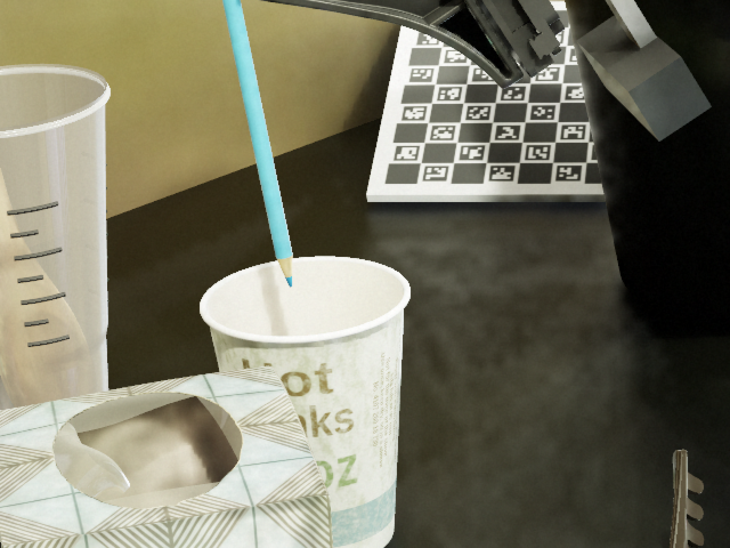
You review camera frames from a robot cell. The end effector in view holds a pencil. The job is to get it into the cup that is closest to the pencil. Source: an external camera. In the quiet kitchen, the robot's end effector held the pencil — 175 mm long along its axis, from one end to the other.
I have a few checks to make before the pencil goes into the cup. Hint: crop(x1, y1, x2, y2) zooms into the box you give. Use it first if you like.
crop(30, 100, 460, 530)
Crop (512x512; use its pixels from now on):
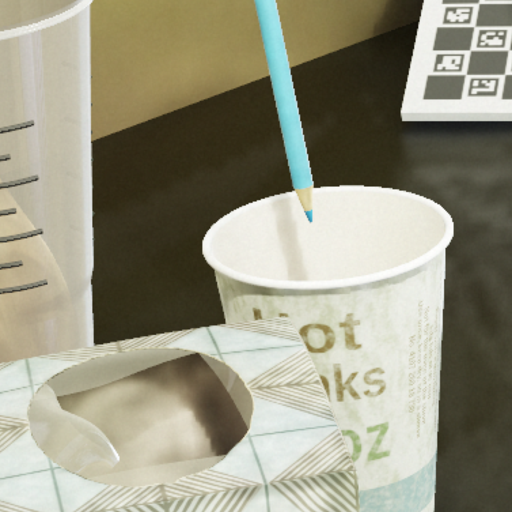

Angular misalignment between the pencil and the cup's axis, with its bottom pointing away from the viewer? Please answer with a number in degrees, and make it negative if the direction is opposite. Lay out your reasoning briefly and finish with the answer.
If it were straight, the pencil would be seen about 68° from end-on
It's seen about 68° from end-on
Its top leans 68 - 68 = 0°
Answer: 0

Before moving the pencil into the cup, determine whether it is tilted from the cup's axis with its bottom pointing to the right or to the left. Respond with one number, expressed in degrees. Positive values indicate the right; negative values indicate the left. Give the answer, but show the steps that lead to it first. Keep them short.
Bottom at (311, 222)
50 mm back along its center line: (283, 91)
If it were straight, that would be at (298, 89)
The difference has a component of 15.1 px to the left
At about 2.88 px/mm, that's 15.1 / 2.88 = 5.2 mm
Its top leans asin(5.2 / 50) = 6° that way, so its bottom points to the right
Answer: +6

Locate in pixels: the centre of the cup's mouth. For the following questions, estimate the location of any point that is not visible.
(327, 232)

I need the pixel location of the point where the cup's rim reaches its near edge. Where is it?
(332, 279)

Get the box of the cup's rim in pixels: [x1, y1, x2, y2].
[209, 188, 446, 280]

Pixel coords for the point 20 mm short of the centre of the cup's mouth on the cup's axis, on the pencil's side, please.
(323, 180)

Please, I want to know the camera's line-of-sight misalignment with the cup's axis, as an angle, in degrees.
67

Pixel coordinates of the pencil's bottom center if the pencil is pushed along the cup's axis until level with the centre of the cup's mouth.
(312, 235)

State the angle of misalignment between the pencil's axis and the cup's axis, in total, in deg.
6
